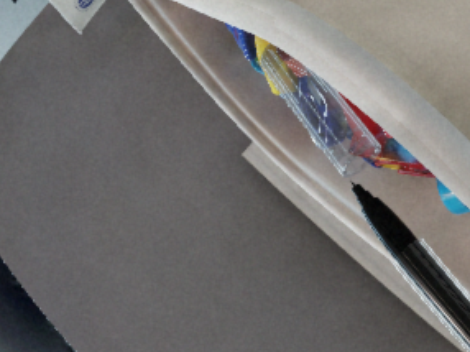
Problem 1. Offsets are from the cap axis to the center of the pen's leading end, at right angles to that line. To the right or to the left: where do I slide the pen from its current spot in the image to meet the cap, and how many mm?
To the right, 4 mm
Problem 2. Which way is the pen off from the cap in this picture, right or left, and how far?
Left, 4 mm
